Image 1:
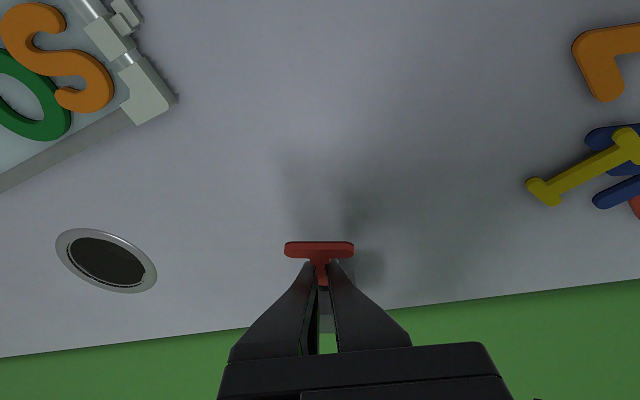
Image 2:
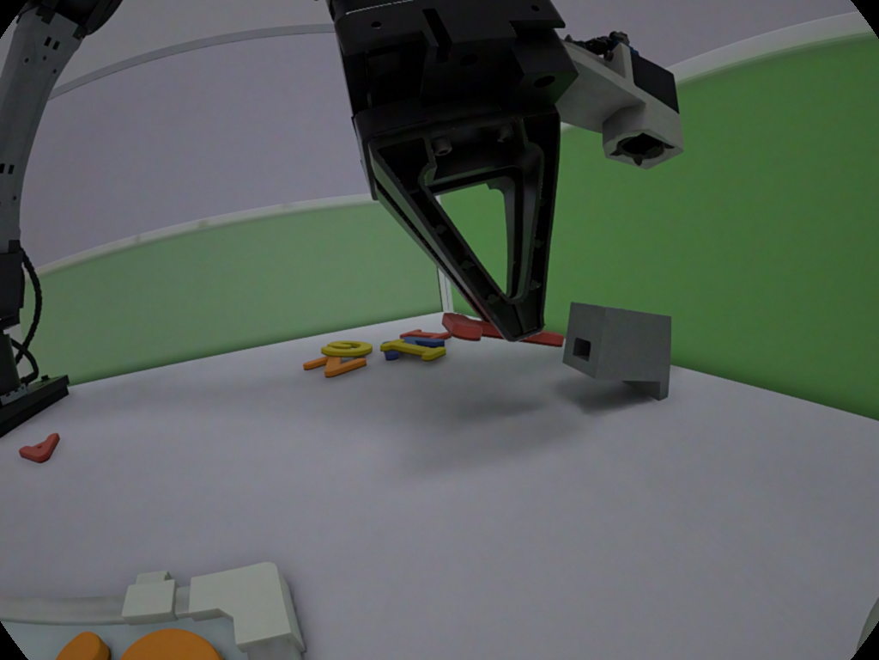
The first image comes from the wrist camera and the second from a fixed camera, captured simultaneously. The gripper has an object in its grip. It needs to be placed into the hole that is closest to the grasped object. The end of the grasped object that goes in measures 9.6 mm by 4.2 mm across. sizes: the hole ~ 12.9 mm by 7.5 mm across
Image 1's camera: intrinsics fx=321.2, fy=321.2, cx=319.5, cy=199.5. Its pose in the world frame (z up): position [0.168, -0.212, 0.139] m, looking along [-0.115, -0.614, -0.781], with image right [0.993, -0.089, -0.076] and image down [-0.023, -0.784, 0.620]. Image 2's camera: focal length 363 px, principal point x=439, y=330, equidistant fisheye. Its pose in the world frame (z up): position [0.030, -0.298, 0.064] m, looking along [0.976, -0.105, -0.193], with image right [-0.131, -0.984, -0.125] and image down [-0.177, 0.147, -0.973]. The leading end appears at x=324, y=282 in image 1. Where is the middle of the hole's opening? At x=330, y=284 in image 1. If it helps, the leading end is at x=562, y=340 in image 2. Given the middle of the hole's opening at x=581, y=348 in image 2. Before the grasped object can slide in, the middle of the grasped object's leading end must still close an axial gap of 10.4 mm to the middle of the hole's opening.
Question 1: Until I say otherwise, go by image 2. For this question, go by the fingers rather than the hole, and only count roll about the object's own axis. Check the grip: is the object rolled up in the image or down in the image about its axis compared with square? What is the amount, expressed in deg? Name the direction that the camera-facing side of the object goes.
Down, 7°
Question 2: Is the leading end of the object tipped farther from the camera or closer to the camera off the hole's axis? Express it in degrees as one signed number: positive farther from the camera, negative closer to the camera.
-1
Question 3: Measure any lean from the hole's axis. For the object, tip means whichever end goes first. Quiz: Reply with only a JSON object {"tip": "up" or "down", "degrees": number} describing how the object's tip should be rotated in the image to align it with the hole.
{"tip": "up", "degrees": 3}
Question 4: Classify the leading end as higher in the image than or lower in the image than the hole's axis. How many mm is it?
Higher, 2.7 mm
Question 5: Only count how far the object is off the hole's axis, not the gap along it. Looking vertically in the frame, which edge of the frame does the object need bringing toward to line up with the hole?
The bottom edge
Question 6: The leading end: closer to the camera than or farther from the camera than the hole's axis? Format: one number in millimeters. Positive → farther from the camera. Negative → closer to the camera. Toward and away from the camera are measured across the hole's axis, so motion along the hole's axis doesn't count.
-2.6
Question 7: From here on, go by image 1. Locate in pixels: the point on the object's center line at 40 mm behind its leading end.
x=317, y=249
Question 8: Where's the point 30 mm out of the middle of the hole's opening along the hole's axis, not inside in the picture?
x=325, y=260
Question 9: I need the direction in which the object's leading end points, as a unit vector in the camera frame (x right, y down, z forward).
[0.09, 0.58, 0.81]
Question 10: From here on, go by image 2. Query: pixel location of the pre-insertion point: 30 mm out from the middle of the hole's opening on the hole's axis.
x=510, y=343
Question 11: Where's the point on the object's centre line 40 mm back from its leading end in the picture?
x=457, y=324
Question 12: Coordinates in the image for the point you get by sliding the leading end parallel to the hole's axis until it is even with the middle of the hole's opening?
x=585, y=342
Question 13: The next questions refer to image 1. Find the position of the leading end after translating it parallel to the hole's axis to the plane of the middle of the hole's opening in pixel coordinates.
x=326, y=290
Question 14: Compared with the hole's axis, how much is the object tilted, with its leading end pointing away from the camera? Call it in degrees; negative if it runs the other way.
3
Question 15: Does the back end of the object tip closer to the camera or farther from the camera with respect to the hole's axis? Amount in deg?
Closer, 3°
